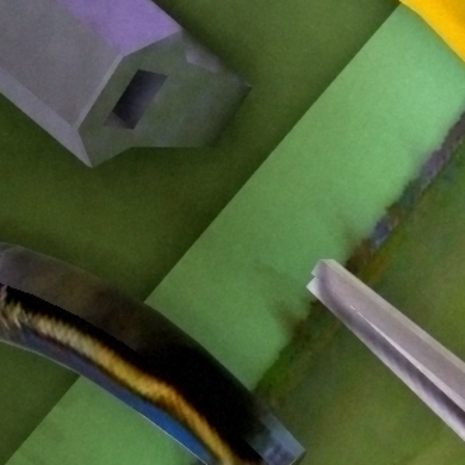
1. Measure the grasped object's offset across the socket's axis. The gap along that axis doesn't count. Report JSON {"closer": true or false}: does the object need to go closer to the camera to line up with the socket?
{"closer": false}
